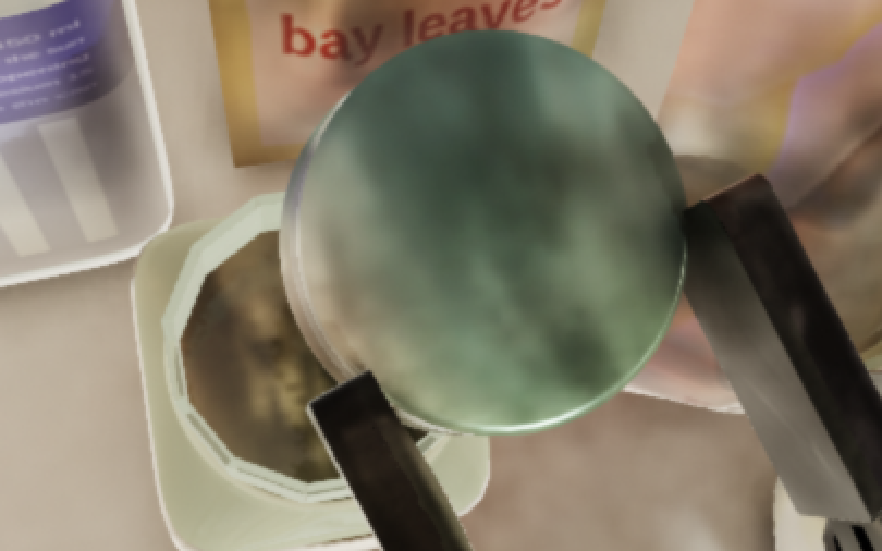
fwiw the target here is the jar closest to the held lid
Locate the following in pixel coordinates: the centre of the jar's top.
(321, 336)
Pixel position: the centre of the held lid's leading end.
(464, 244)
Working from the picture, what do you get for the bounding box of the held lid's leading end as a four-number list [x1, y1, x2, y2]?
[279, 56, 641, 434]
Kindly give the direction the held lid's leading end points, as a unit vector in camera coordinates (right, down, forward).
[-0.18, 0.02, 0.98]
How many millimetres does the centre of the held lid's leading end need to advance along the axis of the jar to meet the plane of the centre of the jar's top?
Unclear from nearly end-on: probably 0 to 14 mm. A look from the side would help.
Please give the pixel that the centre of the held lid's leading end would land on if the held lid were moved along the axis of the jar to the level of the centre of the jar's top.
(453, 265)
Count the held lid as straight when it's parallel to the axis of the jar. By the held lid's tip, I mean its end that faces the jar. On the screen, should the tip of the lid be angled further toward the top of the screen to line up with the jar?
No
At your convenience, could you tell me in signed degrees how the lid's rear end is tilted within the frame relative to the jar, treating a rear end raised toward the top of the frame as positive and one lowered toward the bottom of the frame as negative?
-11°
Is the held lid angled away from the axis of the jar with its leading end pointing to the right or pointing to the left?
Left
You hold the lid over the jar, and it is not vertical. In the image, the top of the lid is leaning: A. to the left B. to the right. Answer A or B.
B
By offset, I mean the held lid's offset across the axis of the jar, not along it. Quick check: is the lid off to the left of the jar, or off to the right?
It's off to the right.
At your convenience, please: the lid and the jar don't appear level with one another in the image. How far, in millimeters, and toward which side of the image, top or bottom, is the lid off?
Toward the top, 9 mm
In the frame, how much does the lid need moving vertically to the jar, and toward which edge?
9 mm, toward the bottom edge
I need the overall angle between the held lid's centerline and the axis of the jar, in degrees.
12
